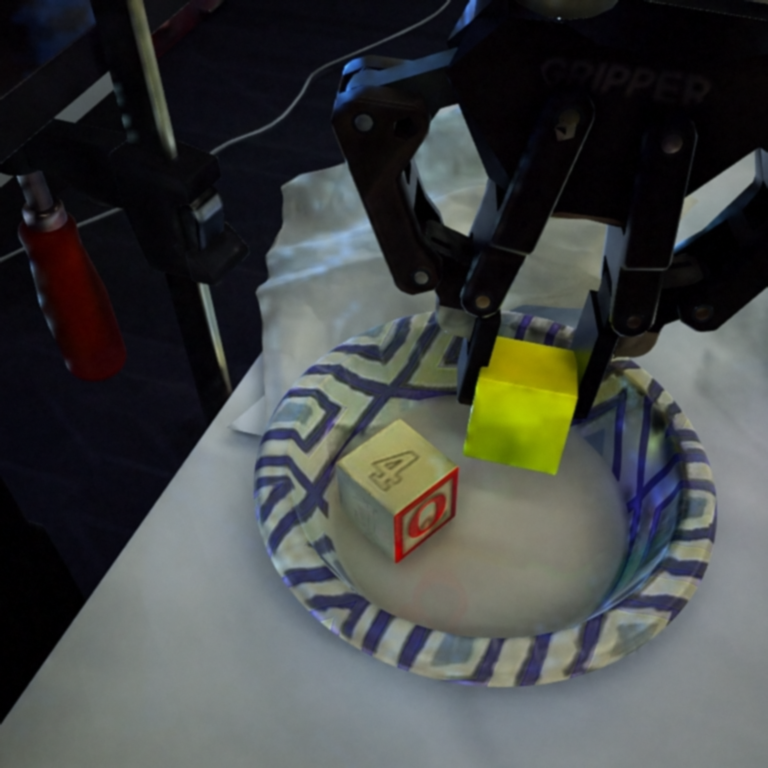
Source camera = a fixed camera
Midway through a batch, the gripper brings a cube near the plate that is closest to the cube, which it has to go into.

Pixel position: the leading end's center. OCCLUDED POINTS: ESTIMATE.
(511, 440)
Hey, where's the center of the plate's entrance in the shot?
(481, 458)
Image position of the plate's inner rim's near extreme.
(457, 635)
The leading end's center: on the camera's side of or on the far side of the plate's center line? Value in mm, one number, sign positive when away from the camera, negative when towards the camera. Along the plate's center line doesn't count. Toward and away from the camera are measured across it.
4.7
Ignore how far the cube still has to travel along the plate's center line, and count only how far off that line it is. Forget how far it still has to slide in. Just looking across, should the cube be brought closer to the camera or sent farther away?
closer
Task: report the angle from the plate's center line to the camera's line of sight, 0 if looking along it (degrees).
38
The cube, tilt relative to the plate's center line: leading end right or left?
Left
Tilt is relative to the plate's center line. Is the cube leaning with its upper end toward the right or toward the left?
Its upper end is leaning toward the right.
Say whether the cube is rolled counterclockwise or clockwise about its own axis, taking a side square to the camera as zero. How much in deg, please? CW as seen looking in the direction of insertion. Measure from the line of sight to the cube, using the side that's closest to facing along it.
4° counterclockwise
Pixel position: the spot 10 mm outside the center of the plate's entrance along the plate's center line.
(483, 439)
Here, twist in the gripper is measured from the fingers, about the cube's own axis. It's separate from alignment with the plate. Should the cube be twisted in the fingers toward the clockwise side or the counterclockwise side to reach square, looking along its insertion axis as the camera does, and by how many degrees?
the counterclockwise side, 9 degrees
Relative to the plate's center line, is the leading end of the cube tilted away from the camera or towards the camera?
Towards
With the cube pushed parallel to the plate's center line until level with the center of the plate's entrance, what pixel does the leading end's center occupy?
(510, 451)
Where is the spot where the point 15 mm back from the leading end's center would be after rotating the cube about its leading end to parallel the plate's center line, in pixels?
(515, 410)
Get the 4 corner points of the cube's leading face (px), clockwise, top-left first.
(471, 408), (557, 425), (556, 476), (462, 456)
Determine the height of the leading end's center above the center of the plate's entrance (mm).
5.9
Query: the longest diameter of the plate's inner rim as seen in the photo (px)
388
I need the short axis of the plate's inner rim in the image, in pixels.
306
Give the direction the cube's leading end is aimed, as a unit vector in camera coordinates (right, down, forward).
[-0.12, 0.85, 0.52]
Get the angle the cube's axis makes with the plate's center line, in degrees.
17
